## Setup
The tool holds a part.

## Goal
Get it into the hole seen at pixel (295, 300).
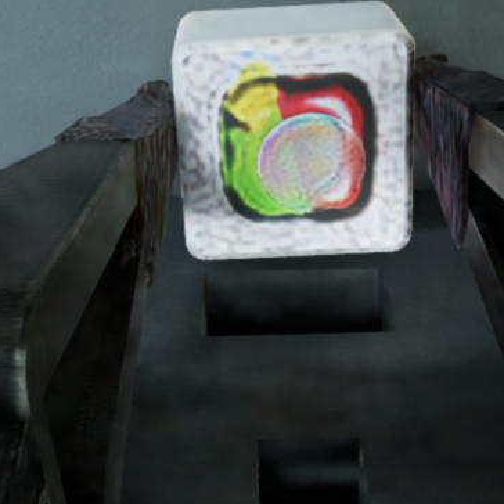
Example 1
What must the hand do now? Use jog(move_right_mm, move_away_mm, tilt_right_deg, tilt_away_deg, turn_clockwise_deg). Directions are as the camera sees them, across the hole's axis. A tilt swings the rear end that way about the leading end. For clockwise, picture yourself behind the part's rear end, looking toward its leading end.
jog(-0.1, 18.2, 1, -3, 1)
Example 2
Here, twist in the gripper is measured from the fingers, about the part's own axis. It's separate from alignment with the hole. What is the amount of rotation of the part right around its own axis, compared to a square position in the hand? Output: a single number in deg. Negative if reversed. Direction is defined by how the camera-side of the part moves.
+1
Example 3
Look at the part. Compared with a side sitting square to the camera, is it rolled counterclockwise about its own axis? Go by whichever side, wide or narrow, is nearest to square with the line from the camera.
yes
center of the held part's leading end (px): [295, 231]
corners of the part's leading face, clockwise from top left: [194, 210], [388, 201], [409, 254], [190, 264]
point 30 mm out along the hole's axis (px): [294, 167]
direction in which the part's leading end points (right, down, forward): [0.04, 0.95, 0.31]
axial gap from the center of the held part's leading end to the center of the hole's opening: 26.3 mm
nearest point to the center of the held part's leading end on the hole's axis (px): [294, 184]
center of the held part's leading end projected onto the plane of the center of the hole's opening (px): [297, 355]
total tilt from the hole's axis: 3°
